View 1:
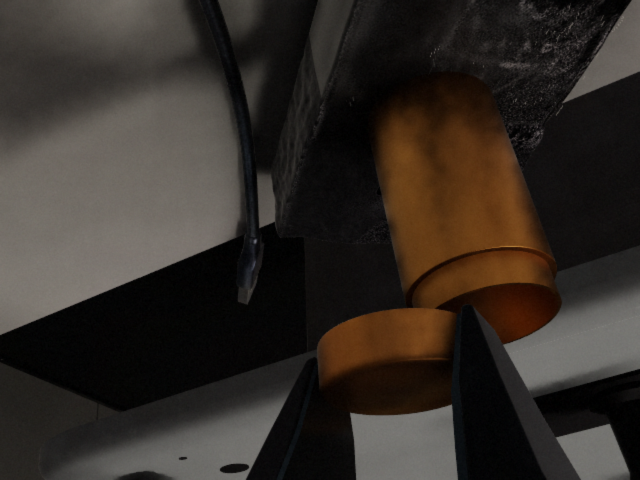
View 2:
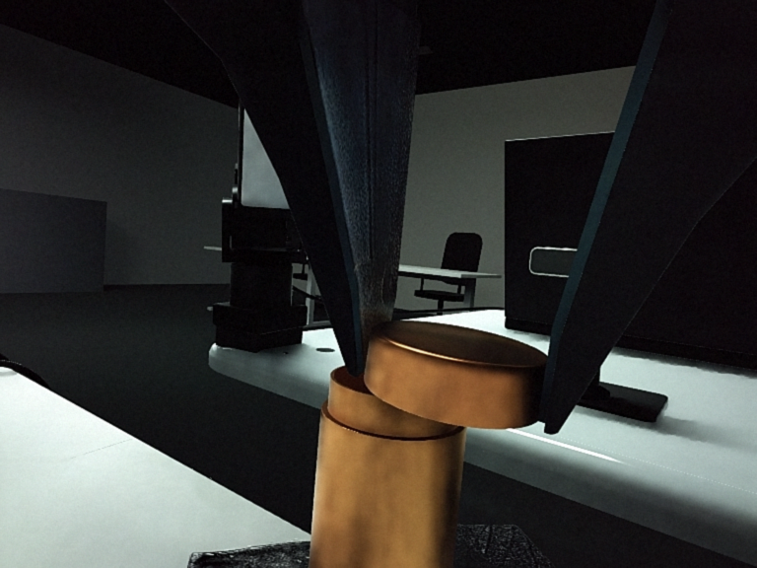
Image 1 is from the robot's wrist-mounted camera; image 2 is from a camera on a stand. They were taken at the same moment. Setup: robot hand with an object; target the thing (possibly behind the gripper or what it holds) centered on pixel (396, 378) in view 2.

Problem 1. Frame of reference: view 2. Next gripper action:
Tilt the object's rear end 3.8° left, pivoting on its leading end. Shift the object 11 mm left and 17 mm away from the camera. Then guide it straight on.
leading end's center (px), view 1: [397, 343]
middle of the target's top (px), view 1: [489, 319]
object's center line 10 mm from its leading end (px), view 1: [403, 389]
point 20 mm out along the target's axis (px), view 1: [516, 409]
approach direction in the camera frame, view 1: [-0.12, -0.82, 0.56]
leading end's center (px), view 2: [450, 392]
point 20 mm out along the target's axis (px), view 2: [404, 291]
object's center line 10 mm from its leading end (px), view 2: [459, 340]
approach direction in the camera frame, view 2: [-0.08, 0.99, 0.07]
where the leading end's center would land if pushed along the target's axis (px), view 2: [449, 408]
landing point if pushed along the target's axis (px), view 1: [394, 329]

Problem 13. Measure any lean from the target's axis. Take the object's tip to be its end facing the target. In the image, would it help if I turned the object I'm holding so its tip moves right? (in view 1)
No

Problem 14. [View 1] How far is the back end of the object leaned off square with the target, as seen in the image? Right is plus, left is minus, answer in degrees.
-3.9°
